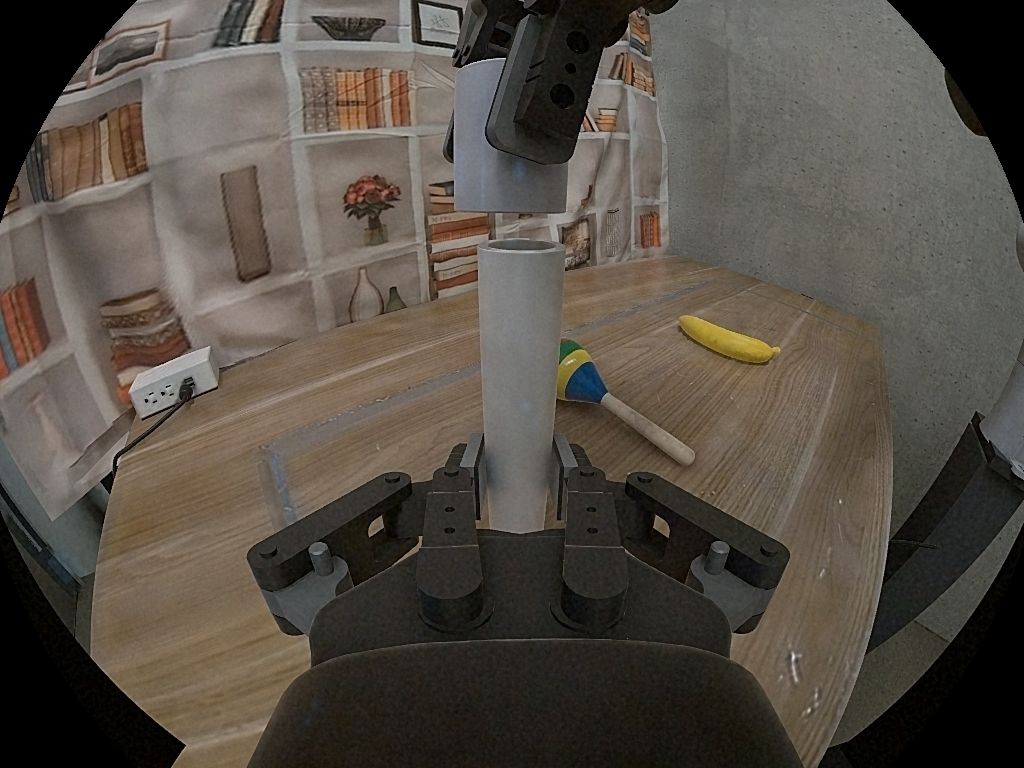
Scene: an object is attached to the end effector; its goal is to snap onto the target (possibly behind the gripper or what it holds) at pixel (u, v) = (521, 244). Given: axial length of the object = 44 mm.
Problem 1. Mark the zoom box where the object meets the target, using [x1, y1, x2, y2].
[420, 110, 600, 290]
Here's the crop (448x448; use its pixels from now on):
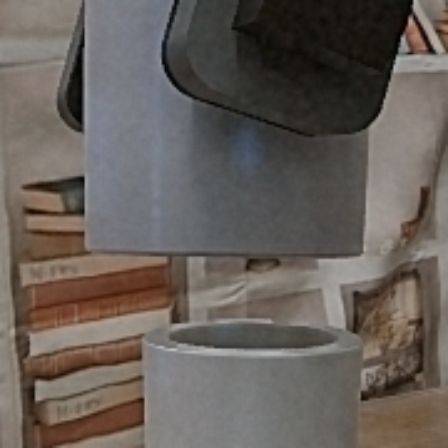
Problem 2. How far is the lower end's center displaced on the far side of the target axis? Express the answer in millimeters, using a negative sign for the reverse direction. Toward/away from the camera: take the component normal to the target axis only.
+3.3
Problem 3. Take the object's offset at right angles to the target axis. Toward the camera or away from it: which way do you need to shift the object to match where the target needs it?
Toward
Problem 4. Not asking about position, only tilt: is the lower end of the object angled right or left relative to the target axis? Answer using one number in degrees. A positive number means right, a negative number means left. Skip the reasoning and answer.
-1
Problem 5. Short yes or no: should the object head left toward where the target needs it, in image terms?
No
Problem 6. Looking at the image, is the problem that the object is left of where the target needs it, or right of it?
It's left of it.
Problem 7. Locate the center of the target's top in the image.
(252, 333)
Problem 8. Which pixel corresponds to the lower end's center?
(224, 250)
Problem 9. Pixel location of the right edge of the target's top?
(362, 335)
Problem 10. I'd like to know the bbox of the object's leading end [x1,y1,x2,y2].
[85, 244, 363, 259]
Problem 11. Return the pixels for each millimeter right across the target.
8.2
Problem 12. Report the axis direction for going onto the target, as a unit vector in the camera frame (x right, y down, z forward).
[0.00, 0.86, 0.52]
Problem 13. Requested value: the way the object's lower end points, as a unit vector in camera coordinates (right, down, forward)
[-0.02, 0.87, 0.50]
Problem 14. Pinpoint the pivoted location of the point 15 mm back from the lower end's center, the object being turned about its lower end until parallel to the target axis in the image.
(223, 131)
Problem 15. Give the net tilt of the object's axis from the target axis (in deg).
2°
